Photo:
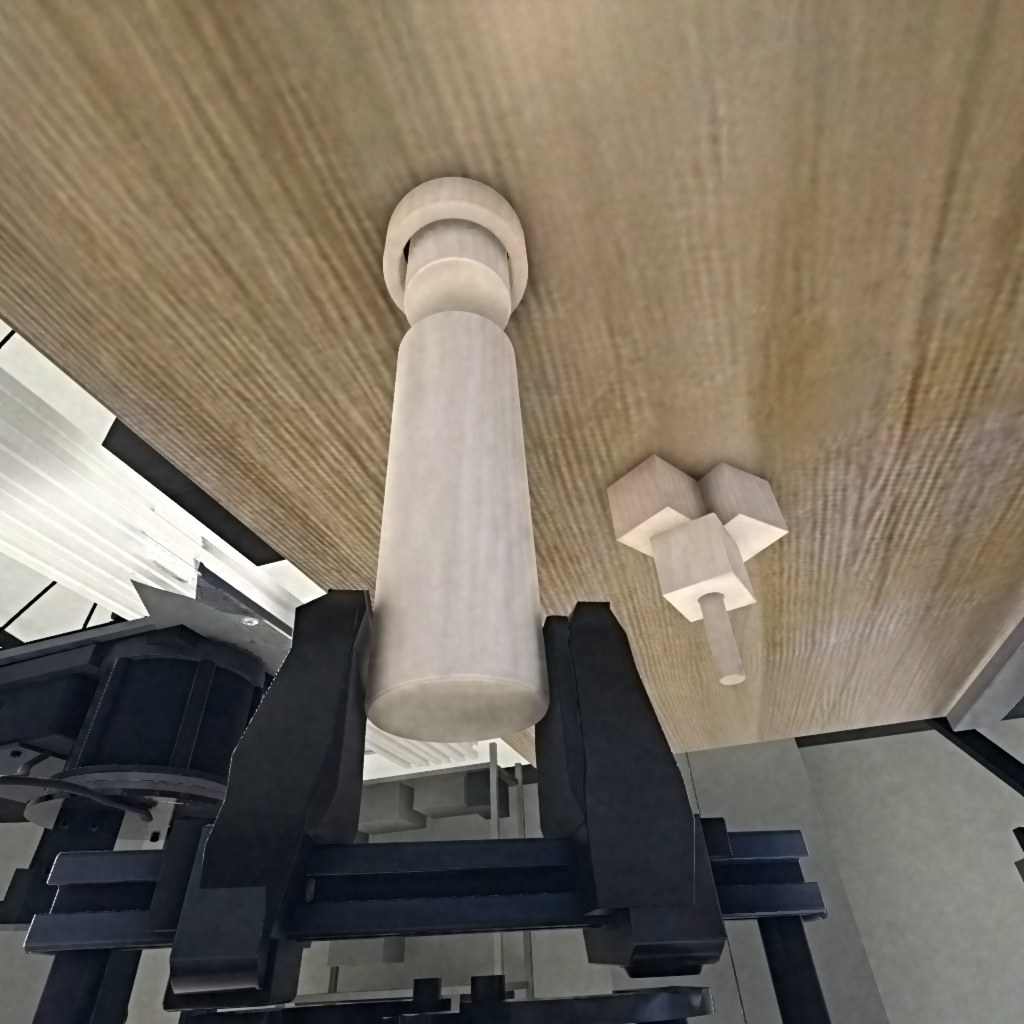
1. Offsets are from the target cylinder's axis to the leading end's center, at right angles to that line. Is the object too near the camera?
No
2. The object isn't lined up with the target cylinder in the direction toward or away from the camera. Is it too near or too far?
Too far
